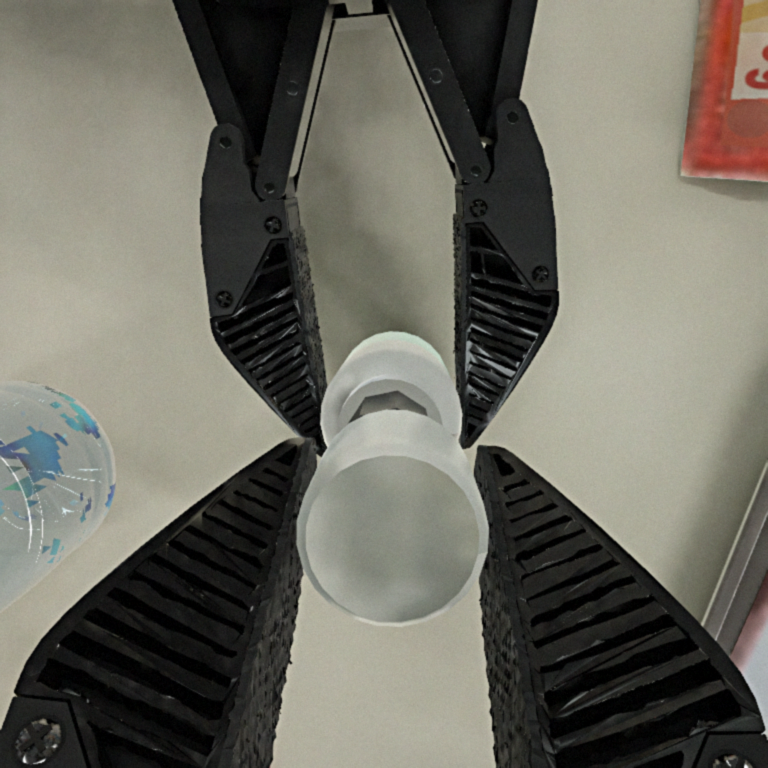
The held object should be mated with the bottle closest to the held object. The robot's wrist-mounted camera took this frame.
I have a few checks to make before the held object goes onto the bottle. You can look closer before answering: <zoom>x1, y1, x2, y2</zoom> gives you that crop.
<zoom>200, 270, 520, 590</zoom>
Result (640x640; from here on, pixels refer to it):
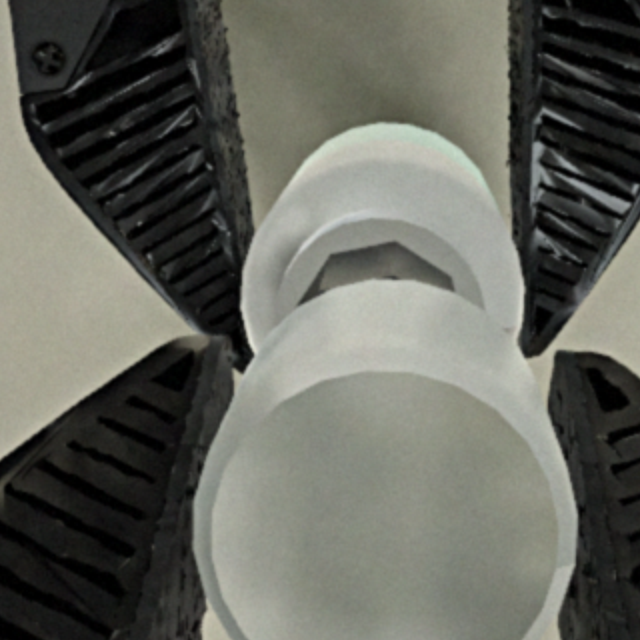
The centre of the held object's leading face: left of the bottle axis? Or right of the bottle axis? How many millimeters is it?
Right, 2.0 mm
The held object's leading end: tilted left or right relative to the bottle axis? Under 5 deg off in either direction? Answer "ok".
ok
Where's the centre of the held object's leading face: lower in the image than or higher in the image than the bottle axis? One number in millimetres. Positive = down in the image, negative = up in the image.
-2.8
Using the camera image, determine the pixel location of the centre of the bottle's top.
x=374, y=371
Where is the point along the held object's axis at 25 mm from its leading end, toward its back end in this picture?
x=384, y=532
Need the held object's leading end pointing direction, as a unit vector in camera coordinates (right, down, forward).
[0.03, -0.14, 0.99]
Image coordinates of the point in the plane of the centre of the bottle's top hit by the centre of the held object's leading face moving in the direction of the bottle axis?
x=392, y=346
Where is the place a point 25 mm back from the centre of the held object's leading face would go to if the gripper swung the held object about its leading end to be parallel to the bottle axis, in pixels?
x=384, y=533
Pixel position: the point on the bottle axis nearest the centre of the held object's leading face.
x=366, y=462
